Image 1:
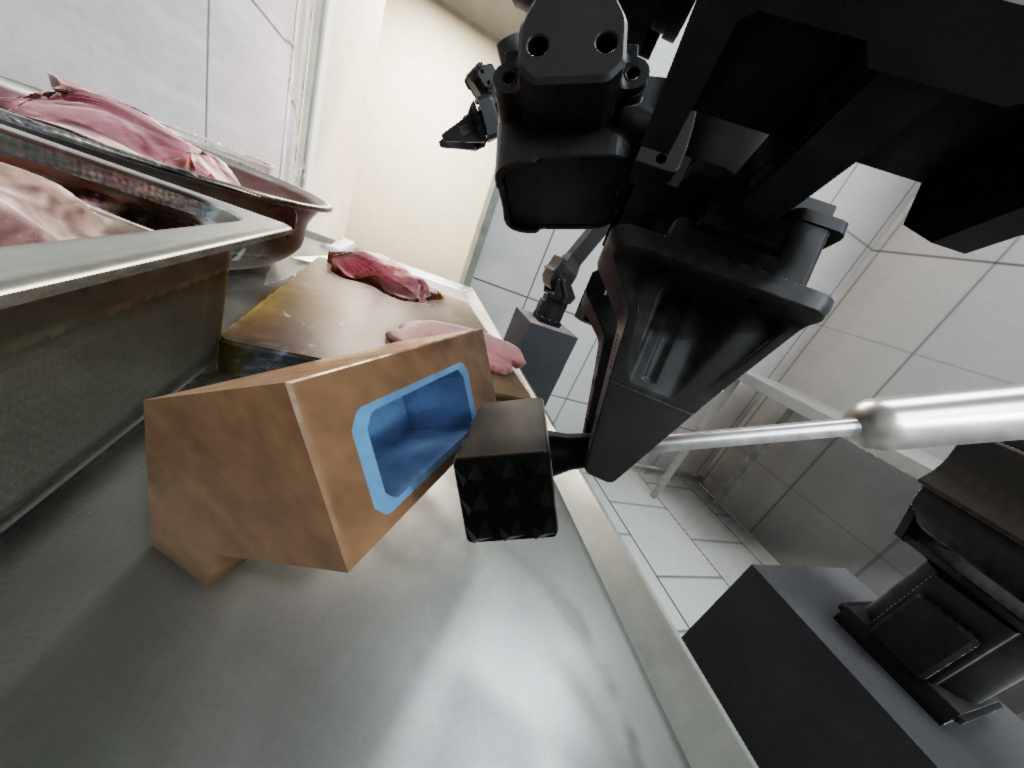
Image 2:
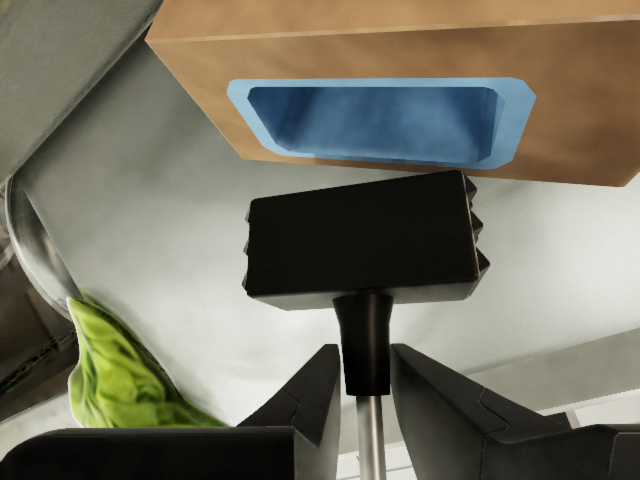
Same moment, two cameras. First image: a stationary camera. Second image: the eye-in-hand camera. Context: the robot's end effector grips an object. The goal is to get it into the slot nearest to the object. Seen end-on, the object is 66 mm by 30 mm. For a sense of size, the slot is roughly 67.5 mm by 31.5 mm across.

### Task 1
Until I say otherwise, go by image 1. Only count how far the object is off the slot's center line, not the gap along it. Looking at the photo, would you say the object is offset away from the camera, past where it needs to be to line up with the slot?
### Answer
Yes
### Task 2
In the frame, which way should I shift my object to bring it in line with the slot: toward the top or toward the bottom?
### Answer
top
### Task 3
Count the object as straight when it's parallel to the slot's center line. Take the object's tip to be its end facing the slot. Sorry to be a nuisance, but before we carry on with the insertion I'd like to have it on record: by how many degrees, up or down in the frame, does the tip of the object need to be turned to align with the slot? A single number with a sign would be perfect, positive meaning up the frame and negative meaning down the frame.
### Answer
+3°
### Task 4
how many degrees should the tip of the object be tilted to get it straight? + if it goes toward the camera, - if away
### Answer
-15°
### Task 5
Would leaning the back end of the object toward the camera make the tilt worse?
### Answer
No
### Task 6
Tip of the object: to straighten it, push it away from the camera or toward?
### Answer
Away
